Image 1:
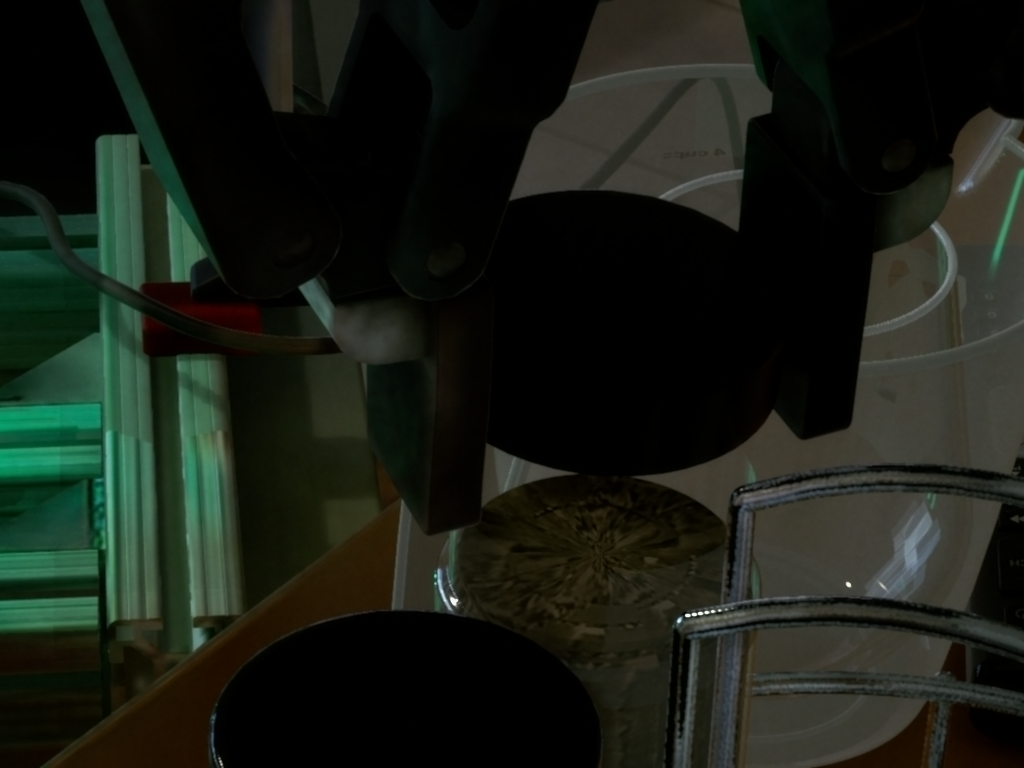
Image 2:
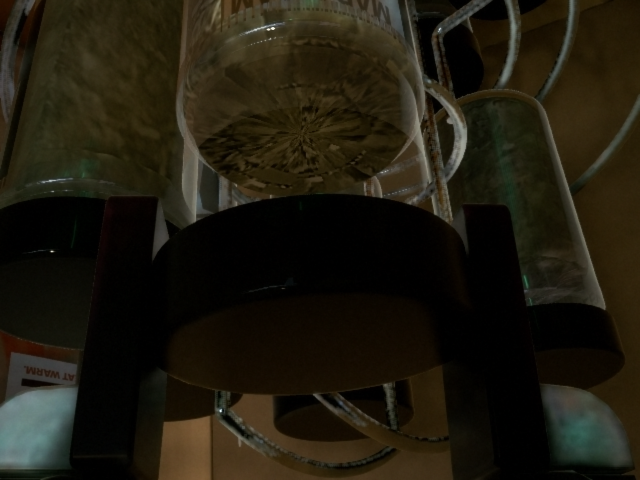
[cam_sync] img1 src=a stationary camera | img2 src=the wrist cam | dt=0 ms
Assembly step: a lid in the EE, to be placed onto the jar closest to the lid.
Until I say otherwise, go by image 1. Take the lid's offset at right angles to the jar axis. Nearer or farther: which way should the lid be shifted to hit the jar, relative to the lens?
Nearer

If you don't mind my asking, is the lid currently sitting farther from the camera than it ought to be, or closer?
farther

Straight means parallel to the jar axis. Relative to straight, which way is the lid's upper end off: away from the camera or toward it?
Its upper end is off toward the camera.

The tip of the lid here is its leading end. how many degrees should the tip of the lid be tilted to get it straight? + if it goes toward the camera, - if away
+3°

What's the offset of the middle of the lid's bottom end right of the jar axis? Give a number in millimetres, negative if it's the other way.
-1

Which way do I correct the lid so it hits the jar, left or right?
right

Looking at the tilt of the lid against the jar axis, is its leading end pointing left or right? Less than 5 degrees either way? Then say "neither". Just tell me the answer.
neither

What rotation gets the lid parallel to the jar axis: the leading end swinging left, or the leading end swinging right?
Right
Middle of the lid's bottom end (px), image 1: [600, 366]
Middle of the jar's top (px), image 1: [599, 554]
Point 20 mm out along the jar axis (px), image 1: [606, 428]
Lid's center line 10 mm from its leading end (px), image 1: [607, 301]
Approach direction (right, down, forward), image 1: [-0.03, 0.83, 0.55]
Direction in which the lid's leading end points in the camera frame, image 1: [-0.08, 0.80, 0.60]
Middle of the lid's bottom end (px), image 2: [309, 272]
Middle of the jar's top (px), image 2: [302, 134]
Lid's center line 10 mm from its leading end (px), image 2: [314, 337]
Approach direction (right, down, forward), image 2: [-0.06, -0.85, 0.52]
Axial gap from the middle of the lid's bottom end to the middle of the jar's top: 28 mm
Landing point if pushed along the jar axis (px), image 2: [300, 126]
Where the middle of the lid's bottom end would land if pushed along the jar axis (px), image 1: [590, 546]

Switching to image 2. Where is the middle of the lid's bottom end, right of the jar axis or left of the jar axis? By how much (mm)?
0 mm
